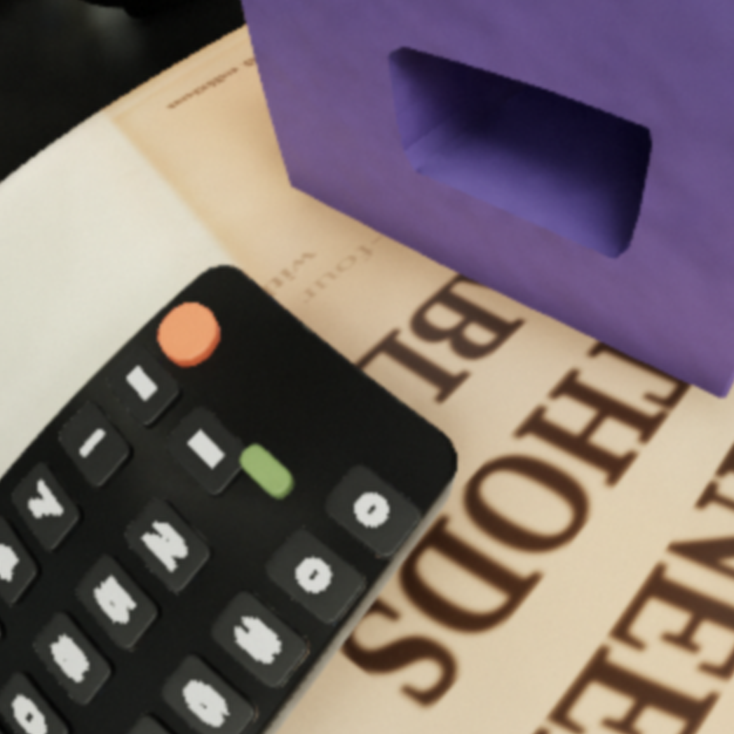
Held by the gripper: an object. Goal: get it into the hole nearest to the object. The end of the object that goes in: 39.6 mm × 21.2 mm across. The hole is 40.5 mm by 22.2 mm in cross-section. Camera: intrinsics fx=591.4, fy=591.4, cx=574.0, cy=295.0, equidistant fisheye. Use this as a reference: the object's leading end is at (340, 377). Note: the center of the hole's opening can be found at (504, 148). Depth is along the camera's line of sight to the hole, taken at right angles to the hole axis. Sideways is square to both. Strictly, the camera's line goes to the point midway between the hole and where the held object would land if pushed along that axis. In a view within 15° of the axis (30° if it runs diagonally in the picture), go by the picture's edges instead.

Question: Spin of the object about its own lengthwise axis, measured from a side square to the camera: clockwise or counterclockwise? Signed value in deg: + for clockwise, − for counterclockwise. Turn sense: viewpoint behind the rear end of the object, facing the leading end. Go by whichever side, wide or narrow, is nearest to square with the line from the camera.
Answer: -20
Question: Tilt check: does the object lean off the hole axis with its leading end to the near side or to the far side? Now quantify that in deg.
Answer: 1 degree to the near side
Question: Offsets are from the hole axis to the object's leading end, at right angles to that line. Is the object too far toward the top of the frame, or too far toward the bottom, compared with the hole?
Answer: Too far toward the bottom
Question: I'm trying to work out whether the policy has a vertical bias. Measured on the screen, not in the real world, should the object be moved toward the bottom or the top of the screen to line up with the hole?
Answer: Top
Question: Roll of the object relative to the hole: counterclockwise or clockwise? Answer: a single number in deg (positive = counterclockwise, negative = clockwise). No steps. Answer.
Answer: -13
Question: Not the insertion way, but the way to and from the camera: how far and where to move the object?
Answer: 11.6 mm closer to the camera
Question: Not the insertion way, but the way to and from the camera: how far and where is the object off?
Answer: 11.6 mm too far from the camera
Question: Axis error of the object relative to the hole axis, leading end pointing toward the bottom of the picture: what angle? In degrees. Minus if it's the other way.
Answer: 0
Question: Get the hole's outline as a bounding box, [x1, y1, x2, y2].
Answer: [390, 49, 649, 252]
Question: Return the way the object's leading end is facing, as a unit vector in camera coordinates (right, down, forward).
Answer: [0.51, -0.64, 0.57]
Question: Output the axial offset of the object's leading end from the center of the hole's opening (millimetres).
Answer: 33.6
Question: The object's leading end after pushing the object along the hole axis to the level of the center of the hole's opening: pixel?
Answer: (497, 218)
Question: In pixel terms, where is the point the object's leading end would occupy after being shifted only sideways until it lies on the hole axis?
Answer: (319, 313)
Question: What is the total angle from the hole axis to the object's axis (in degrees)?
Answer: 1
